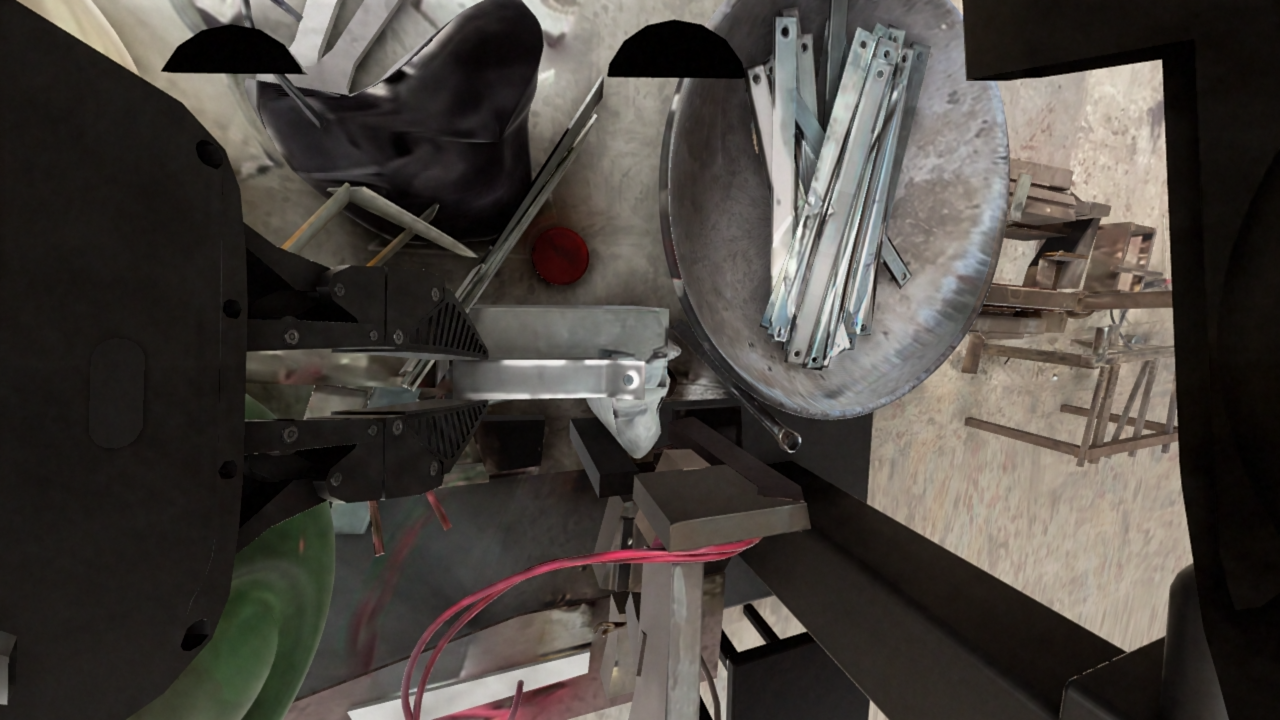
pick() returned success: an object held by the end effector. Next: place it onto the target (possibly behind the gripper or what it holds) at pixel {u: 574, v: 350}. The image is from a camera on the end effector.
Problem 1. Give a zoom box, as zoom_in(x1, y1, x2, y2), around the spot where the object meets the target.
zoom_in(250, 100, 800, 650)
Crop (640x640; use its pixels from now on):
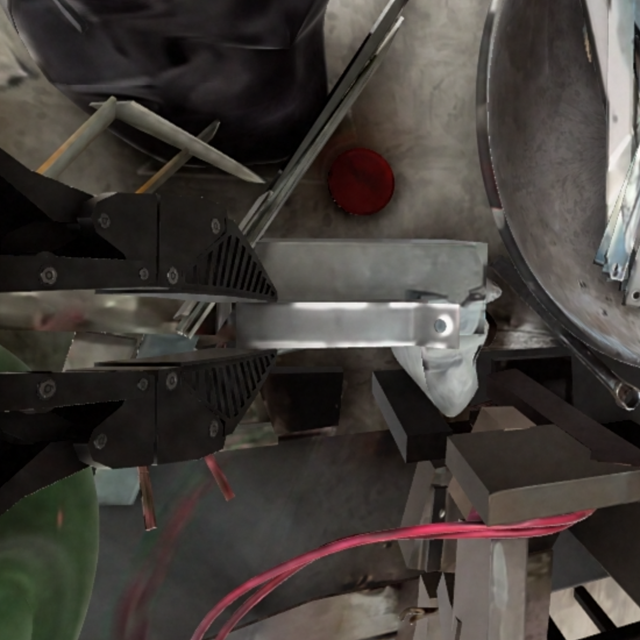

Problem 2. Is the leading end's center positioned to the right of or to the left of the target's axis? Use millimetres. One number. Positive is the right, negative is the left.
-21.1

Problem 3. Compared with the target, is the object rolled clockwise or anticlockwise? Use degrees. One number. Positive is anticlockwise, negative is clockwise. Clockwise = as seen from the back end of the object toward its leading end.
-2

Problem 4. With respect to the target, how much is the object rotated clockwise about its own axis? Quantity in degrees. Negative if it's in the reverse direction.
2

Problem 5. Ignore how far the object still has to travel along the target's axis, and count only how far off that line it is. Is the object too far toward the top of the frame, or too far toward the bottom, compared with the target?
Too far toward the bottom

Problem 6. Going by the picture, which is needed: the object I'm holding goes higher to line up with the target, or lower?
higher

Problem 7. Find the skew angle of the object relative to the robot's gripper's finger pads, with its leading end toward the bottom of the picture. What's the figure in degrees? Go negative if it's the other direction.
-4

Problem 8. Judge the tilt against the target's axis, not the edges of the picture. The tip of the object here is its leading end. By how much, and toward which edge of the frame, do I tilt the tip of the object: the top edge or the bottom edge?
6° toward the top edge

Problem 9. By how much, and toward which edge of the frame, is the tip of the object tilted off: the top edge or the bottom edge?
6° toward the bottom edge

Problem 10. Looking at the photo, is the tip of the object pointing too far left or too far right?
It's pointing too far left.

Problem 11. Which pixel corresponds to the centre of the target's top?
[377, 291]

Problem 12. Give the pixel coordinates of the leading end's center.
[340, 316]

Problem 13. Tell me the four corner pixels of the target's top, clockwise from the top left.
[249, 241], [488, 242], [485, 334], [254, 347]

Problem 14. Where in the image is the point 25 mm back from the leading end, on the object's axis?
[348, 320]

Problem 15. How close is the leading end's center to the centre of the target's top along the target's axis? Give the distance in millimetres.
Unclear from nearly end-on: probably 5 to 33 mm. A look from the side would settle it.

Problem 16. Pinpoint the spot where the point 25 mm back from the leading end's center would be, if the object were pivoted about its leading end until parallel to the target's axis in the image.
[345, 326]

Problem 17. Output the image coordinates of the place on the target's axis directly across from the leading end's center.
[381, 294]
